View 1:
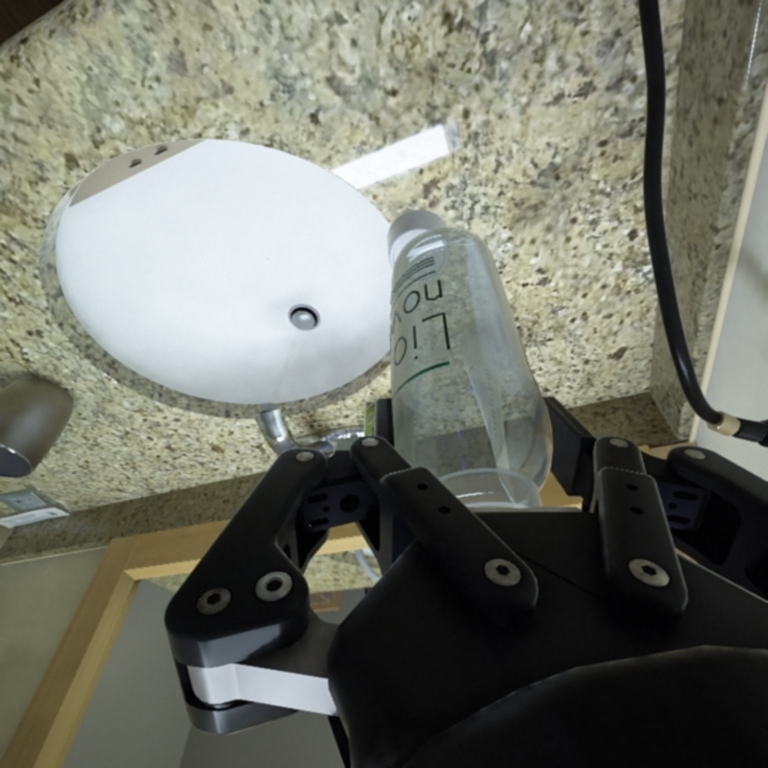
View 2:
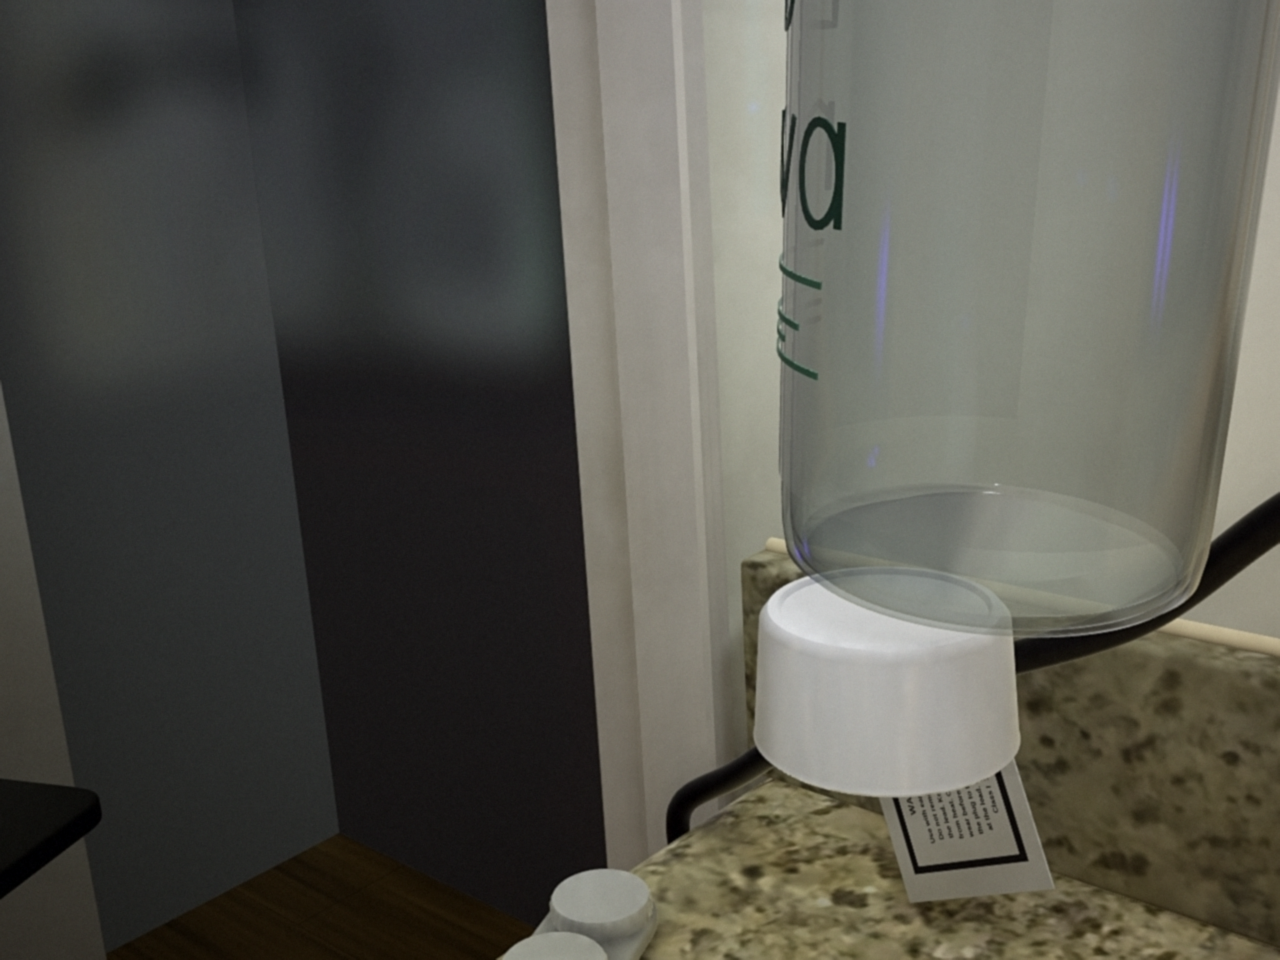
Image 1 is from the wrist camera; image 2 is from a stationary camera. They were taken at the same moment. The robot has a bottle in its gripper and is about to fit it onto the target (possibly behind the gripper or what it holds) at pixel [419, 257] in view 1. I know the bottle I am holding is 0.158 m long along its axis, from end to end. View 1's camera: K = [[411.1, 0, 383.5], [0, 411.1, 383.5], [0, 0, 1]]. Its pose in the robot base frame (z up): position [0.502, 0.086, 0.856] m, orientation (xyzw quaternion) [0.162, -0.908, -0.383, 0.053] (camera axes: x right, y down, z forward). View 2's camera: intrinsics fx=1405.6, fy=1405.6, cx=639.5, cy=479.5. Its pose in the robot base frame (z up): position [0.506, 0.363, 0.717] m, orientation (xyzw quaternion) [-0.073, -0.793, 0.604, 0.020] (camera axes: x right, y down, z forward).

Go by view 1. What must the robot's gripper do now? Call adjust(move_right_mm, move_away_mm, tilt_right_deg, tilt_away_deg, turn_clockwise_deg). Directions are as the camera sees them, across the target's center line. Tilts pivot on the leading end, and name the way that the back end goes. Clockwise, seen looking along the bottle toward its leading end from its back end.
adjust(-11.9, -7.7, -1, -4, 0)
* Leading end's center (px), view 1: (442, 271)
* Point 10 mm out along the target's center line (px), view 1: (419, 266)
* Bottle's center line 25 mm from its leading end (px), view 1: (446, 300)
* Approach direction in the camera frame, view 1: [0.03, -0.71, 0.70]
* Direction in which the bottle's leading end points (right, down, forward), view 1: [0.00, -0.76, 0.65]
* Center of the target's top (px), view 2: (883, 604)
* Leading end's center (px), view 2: (985, 558)
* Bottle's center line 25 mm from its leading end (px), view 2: (1000, 380)
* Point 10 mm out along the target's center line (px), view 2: (883, 534)
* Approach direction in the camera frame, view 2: [0.06, 0.96, 0.27]
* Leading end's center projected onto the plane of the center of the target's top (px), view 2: (985, 595)
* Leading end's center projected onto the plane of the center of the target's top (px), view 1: (441, 266)
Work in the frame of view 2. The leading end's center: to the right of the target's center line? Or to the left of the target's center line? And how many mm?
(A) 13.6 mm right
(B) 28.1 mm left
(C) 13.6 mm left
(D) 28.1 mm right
A
